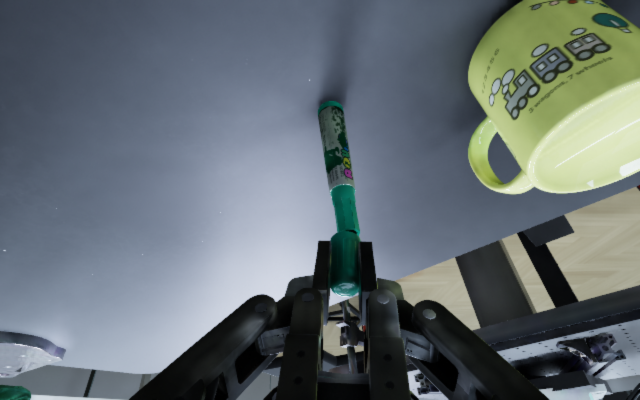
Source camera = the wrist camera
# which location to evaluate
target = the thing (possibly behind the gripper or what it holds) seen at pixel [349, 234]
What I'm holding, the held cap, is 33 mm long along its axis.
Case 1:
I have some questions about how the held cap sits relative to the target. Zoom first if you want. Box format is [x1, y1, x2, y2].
[300, 220, 420, 340]
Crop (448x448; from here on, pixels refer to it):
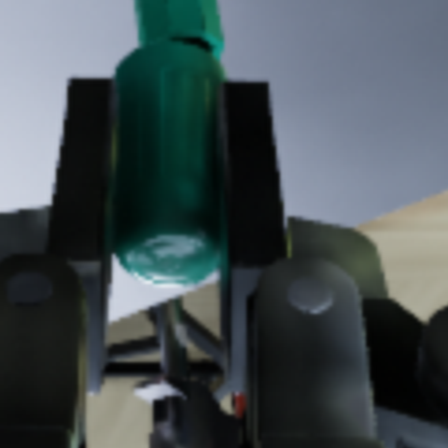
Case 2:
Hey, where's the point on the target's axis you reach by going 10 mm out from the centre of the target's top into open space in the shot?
(191, 111)
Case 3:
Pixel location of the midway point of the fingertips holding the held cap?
(171, 135)
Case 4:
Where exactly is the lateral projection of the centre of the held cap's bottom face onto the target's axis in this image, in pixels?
(187, 82)
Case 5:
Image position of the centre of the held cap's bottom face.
(170, 82)
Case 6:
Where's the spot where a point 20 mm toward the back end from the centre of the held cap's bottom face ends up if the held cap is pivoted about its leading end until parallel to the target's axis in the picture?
(187, 205)
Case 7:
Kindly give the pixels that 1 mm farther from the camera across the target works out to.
3.5
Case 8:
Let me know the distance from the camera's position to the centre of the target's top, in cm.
19.1 cm
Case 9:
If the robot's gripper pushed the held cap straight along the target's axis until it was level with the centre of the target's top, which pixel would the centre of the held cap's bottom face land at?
(166, 53)
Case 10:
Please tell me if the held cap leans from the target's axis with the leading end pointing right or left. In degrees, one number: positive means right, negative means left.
5
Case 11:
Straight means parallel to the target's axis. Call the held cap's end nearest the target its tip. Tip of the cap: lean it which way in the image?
Left
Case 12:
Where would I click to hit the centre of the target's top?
(182, 53)
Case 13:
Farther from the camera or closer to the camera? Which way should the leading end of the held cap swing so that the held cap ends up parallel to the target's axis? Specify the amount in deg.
16° closer
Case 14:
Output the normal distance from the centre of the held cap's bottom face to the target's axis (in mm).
2.6
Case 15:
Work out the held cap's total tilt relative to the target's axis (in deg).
17
